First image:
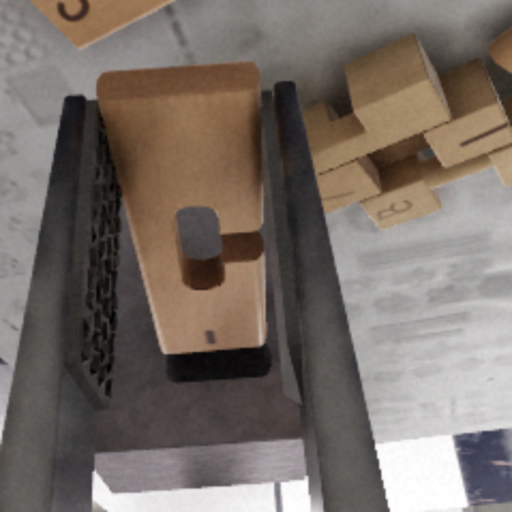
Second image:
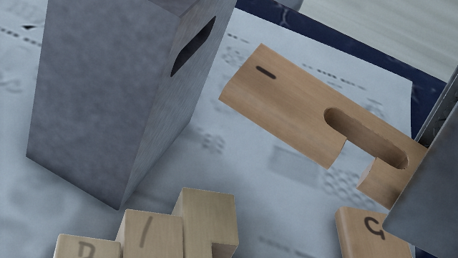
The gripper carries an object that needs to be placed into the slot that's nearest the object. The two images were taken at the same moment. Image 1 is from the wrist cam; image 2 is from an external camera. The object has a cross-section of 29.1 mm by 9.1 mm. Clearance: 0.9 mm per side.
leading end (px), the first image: (212, 336)
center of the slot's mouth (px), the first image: (218, 362)
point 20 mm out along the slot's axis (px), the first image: (212, 331)
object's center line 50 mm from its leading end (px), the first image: (197, 221)
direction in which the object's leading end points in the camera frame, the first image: [0.03, 0.70, 0.72]
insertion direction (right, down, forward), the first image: [0.06, 0.65, 0.76]
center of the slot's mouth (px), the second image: (194, 45)
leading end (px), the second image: (240, 70)
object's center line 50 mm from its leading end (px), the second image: (372, 154)
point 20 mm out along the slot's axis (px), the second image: (247, 74)
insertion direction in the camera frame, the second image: [-0.87, -0.49, 0.09]
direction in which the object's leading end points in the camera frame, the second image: [-0.84, -0.54, 0.07]
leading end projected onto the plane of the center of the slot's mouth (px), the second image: (194, 44)
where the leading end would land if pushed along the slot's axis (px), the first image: (218, 362)
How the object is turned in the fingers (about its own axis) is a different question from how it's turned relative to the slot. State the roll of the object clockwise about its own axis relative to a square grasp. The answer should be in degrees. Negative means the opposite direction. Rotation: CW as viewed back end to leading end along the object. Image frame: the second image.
-1
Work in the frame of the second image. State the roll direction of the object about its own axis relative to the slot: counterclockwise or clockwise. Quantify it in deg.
counterclockwise, 2°
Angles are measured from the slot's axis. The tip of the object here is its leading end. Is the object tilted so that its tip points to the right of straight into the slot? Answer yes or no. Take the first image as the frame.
no
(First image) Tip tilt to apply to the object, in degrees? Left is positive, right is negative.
-2°
